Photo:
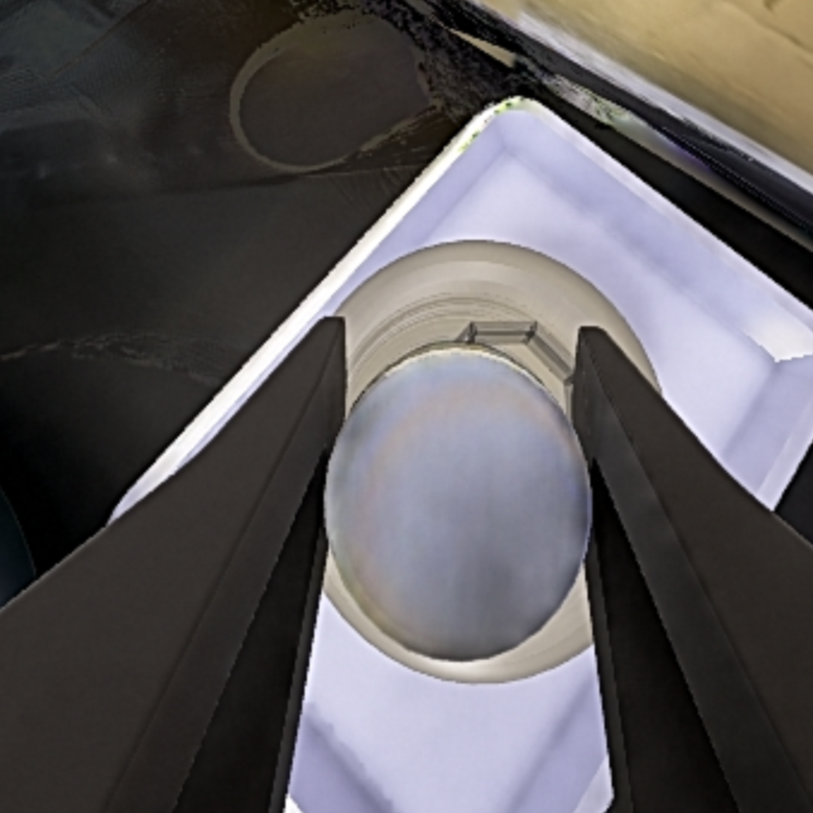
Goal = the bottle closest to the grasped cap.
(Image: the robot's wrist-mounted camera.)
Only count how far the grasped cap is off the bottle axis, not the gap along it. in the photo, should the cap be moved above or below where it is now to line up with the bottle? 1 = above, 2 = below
1

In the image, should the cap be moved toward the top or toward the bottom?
Top

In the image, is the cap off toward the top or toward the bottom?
Bottom

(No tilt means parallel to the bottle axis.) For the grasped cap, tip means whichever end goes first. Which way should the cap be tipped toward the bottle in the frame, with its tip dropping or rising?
dropping

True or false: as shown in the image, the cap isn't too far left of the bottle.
False

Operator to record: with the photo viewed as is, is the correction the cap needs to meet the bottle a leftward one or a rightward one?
Rightward

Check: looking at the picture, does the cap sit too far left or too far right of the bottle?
Too far left
